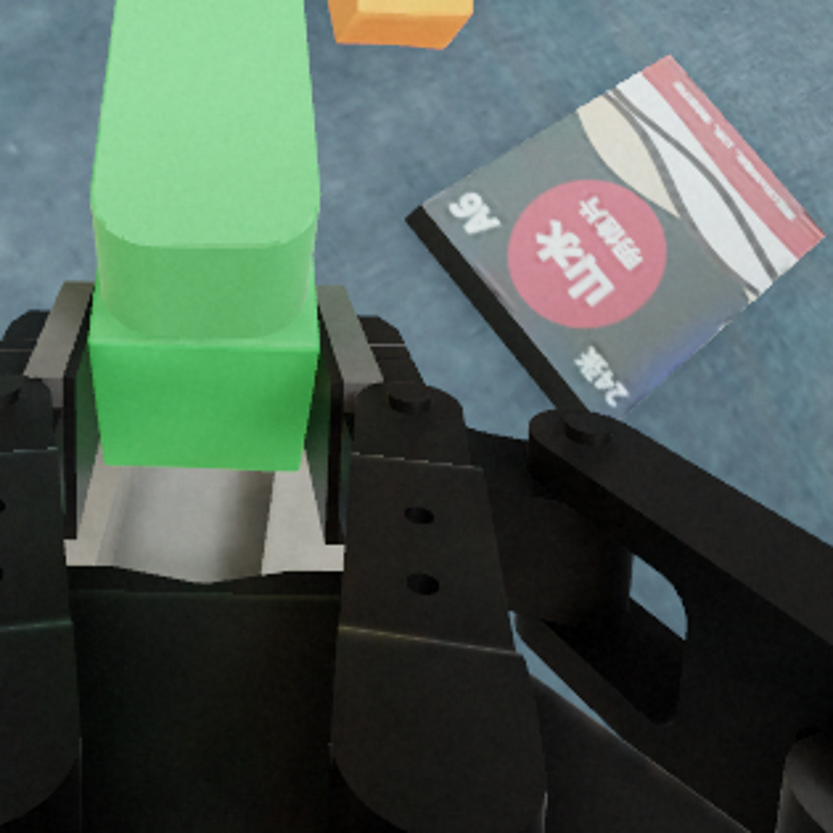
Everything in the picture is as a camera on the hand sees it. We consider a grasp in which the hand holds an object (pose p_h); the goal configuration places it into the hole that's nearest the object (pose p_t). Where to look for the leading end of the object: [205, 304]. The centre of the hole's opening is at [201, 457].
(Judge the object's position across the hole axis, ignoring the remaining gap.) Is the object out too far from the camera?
No
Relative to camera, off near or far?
Near
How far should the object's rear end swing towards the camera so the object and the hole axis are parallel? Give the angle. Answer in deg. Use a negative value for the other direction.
-5
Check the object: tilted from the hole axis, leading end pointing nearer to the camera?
No
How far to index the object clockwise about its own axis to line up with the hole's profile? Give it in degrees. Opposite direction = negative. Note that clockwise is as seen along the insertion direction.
9
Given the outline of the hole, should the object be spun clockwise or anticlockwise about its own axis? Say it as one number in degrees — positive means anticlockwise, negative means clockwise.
-9
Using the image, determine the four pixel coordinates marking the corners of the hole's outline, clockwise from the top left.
[157, 333], [291, 354], [256, 617], [89, 583]
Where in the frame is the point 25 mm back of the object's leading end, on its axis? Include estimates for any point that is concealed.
[207, 215]
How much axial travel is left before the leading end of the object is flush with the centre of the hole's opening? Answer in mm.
72.0 mm
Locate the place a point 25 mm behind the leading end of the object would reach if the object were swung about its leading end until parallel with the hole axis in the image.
[207, 205]
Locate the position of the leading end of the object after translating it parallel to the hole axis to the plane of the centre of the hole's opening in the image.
[201, 509]
